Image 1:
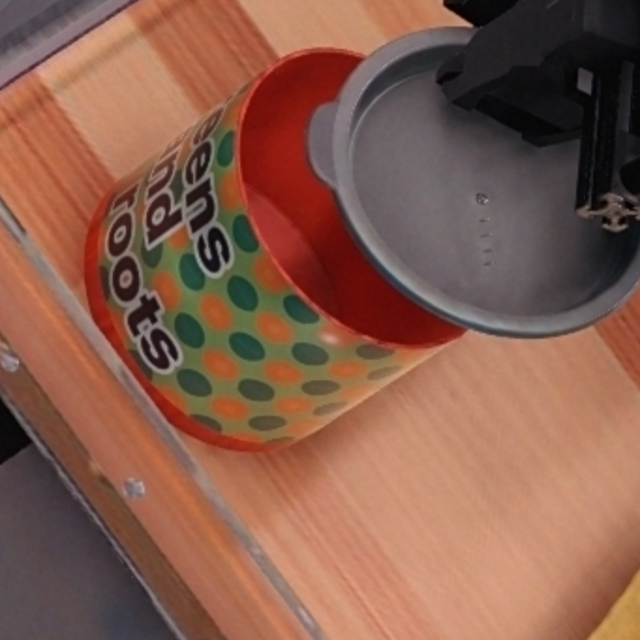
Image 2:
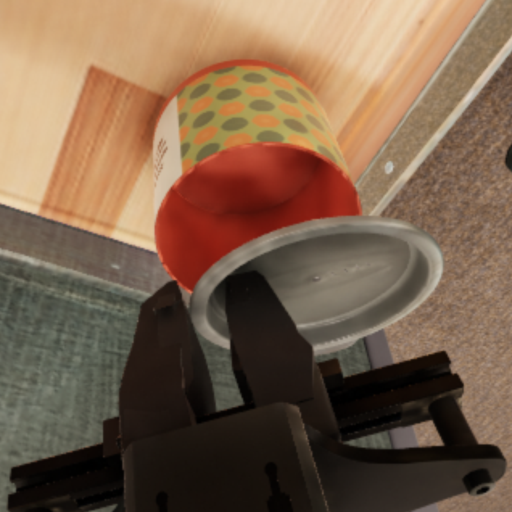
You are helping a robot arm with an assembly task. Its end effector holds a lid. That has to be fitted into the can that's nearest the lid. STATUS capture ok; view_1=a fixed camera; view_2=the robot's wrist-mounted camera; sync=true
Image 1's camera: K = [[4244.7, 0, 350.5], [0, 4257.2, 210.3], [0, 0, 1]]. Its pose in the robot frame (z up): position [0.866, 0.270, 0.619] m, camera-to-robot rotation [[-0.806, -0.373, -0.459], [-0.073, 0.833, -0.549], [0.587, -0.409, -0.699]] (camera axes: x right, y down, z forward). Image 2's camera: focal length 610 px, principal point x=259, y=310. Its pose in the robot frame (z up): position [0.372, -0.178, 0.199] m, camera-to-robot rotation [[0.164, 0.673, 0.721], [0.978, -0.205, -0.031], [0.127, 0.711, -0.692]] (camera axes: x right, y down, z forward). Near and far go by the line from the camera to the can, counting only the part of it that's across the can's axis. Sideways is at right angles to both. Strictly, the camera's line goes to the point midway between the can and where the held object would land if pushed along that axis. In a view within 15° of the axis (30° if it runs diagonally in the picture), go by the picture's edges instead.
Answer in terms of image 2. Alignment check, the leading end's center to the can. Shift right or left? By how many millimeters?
11.5 mm left

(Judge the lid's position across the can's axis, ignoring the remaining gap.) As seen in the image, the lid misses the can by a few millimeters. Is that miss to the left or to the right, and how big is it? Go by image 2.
To the right, 11.5 mm

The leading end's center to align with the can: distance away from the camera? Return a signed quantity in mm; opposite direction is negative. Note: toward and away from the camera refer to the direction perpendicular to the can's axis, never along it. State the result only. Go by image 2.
5.4

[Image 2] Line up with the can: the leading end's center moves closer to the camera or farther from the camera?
Farther

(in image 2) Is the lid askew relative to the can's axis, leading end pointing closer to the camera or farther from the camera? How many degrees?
16° closer

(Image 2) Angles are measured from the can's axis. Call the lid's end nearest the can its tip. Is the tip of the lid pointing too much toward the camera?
Yes
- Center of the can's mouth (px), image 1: x=371, y=196
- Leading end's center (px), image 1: x=483, y=195
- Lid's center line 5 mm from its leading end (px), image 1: x=493, y=181
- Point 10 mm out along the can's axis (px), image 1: x=402, y=174
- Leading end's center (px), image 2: x=311, y=277
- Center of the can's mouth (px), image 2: x=259, y=235
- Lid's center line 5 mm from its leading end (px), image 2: x=315, y=294
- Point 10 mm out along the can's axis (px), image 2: x=264, y=257
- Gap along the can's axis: 28.8 mm
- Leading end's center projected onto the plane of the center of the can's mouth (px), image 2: x=293, y=212
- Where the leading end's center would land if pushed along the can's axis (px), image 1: x=392, y=257
